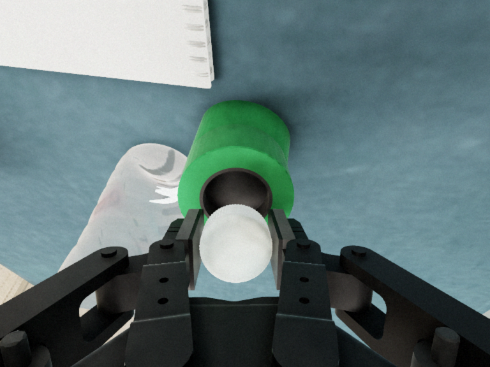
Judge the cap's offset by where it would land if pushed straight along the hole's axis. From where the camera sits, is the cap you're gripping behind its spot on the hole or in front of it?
Behind
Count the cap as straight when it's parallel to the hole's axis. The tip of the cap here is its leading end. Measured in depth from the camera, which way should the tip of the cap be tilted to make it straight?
Toward the camera
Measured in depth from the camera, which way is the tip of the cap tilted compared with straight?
Away from the camera
